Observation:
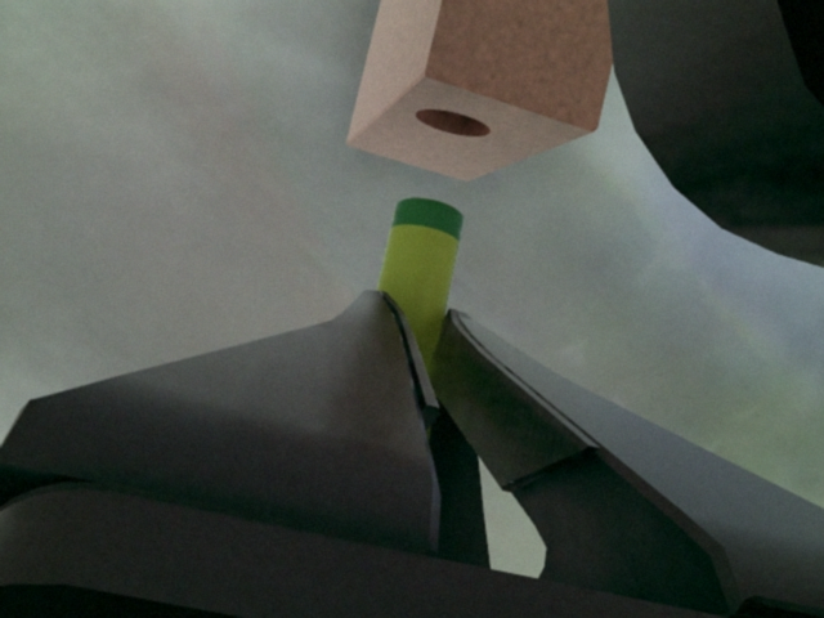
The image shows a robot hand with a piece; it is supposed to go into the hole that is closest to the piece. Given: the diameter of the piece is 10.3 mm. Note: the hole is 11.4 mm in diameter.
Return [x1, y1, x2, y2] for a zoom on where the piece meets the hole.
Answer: [300, 50, 620, 370]
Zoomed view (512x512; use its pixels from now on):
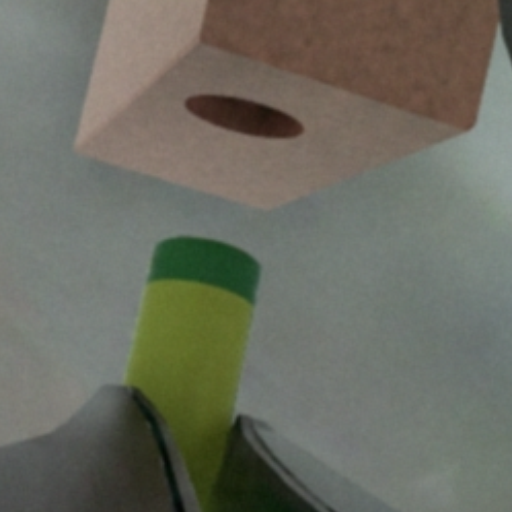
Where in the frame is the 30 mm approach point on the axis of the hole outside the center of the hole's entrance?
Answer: (169, 432)
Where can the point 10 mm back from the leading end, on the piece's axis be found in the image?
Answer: (188, 349)
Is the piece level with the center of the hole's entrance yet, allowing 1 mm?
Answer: No
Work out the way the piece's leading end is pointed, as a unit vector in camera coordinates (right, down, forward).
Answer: [0.20, -0.95, 0.22]
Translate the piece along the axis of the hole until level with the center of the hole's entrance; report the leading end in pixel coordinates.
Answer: (242, 111)
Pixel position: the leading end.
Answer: (210, 245)
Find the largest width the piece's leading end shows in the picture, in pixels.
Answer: 111
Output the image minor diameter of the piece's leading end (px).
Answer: 38
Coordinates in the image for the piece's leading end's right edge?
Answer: (265, 257)
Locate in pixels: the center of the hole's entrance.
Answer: (244, 117)
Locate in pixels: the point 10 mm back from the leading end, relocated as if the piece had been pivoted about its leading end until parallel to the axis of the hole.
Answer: (185, 352)
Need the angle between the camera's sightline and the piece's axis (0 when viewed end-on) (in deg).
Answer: 70
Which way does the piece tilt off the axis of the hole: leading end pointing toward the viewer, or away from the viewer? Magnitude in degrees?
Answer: 10° away
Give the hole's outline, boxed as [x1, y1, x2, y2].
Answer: [184, 94, 304, 138]
